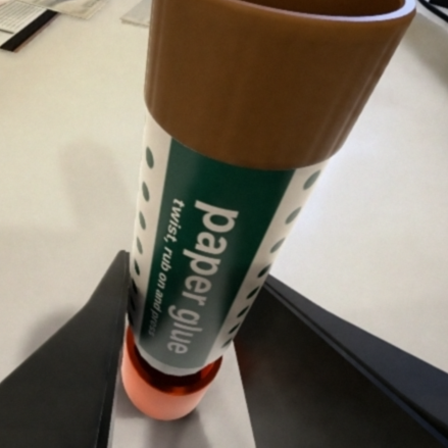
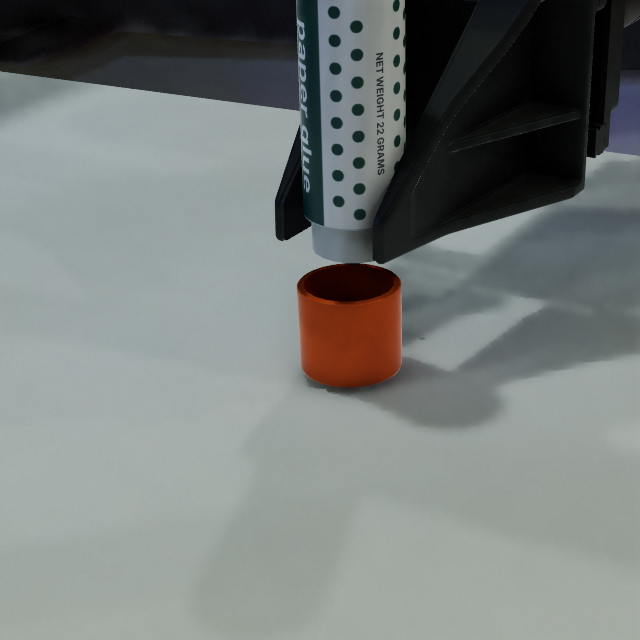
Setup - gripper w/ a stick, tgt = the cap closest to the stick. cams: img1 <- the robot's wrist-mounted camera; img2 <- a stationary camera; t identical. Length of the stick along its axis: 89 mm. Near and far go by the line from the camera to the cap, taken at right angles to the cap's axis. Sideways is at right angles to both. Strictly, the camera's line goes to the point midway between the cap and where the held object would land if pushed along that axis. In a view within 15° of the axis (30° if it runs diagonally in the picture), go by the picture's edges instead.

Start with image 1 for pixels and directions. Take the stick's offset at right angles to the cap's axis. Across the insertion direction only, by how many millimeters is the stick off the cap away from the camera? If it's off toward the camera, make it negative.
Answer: -2 mm
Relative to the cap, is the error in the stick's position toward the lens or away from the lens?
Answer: Toward the lens
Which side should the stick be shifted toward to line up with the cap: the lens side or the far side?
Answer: the far side
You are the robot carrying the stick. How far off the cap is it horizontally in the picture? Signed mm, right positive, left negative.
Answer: -1 mm
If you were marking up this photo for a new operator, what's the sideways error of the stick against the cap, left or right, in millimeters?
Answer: Left, 1 mm
